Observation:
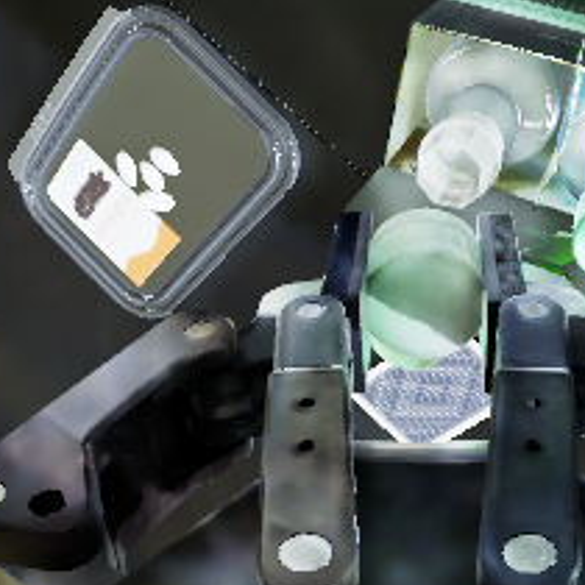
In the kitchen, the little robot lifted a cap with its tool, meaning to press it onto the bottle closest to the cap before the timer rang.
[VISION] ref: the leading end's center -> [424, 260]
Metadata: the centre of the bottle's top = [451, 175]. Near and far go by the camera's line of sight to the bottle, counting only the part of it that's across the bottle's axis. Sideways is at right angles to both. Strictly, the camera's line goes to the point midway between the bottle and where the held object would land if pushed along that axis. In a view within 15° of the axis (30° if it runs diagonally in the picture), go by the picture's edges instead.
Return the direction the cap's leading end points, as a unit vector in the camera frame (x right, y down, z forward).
[0.02, -0.40, 0.92]
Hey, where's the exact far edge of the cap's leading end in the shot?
[401, 306]
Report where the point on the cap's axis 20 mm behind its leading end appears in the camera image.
[424, 308]
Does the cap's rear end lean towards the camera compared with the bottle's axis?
yes
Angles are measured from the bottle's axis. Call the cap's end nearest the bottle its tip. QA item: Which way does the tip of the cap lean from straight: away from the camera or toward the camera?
The tip leans 7° away from the camera.
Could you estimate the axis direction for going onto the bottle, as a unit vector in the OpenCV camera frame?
[0.26, -0.41, 0.88]
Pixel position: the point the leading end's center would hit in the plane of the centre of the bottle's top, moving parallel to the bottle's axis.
[475, 161]
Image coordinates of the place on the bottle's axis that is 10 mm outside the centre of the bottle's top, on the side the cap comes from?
[443, 189]
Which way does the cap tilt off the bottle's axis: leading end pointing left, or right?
left
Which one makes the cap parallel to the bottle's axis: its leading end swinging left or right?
right
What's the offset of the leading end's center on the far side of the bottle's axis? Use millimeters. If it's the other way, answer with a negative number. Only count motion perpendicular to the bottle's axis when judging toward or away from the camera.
-7.2
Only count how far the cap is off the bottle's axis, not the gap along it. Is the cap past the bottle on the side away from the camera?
No
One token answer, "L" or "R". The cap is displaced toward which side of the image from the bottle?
R
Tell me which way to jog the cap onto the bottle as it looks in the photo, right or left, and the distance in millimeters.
Left, 4.2 millimeters
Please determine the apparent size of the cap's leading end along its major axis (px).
116 px
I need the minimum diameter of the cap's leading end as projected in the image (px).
102 px
